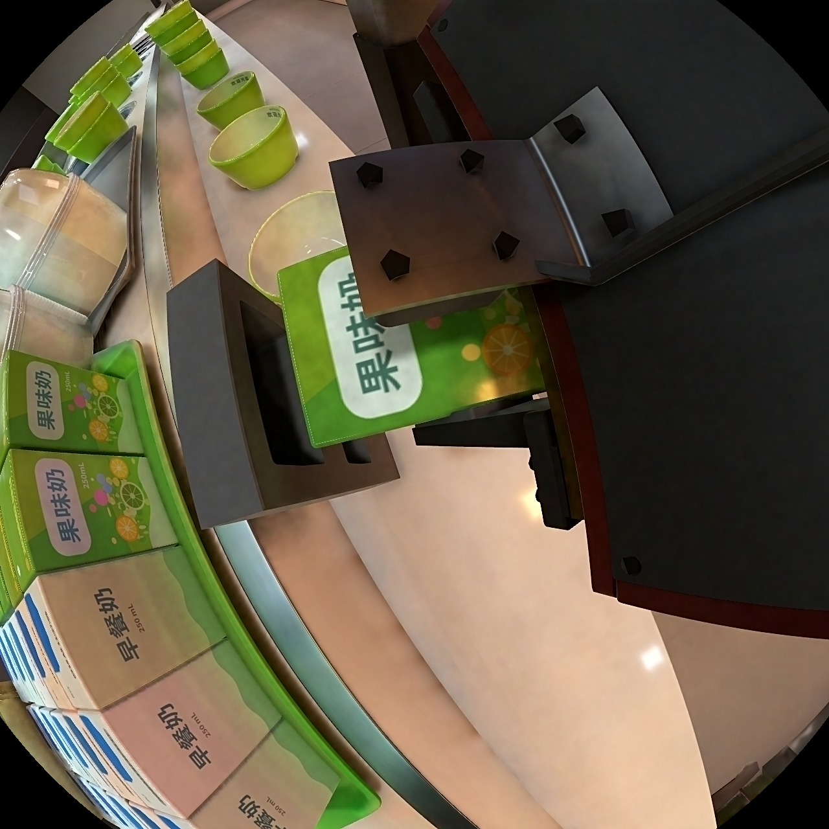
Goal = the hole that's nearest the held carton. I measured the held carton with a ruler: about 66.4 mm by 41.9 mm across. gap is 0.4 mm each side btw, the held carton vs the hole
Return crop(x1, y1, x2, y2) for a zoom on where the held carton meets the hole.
crop(210, 80, 680, 550)
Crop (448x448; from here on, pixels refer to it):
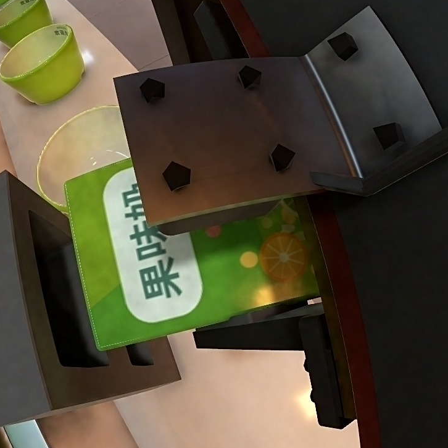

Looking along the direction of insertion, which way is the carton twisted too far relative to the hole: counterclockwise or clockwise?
counterclockwise

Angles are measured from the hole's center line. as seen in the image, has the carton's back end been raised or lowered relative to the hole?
it's been lowered.

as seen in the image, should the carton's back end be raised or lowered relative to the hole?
it should be raised.

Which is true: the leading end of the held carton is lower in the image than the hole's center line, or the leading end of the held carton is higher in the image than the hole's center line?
higher
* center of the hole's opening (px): (68, 291)
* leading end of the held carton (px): (97, 268)
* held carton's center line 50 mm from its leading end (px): (216, 234)
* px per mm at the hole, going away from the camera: 1.0
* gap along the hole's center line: 15.9 mm
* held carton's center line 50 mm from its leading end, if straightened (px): (211, 220)
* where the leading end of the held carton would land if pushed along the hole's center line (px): (65, 283)
